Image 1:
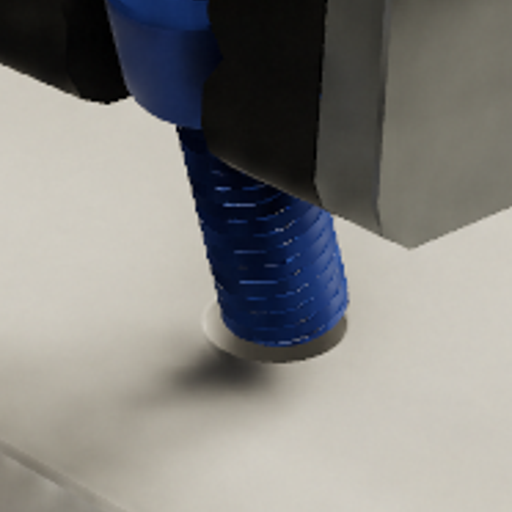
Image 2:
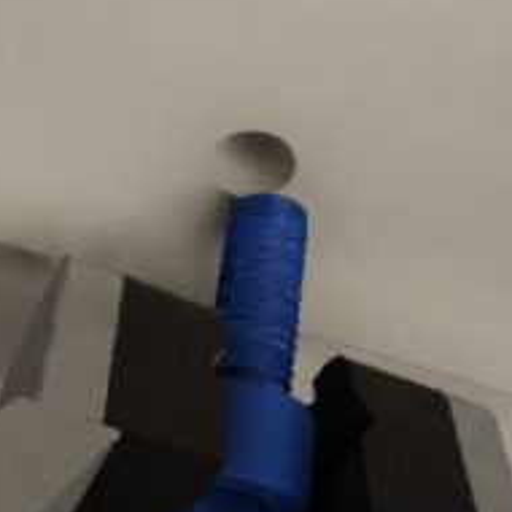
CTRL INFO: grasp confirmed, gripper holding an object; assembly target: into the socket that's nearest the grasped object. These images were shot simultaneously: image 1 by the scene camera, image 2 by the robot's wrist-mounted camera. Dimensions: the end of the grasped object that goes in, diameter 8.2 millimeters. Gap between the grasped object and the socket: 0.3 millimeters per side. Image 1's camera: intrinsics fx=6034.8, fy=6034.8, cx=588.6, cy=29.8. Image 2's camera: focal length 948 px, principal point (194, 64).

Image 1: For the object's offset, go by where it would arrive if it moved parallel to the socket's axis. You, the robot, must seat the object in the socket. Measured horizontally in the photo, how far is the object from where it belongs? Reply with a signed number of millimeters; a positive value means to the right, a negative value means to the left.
+0.7 mm
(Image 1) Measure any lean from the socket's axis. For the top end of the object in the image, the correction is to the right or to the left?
right
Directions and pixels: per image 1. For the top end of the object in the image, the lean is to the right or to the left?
left
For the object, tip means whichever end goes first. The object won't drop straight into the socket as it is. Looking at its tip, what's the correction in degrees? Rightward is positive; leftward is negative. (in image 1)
-11°
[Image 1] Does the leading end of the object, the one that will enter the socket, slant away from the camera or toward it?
away
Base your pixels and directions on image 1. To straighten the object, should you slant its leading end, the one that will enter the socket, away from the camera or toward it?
toward
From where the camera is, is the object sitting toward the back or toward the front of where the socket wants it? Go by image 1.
front
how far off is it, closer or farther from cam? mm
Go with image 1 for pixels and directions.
closer, 3.9 mm
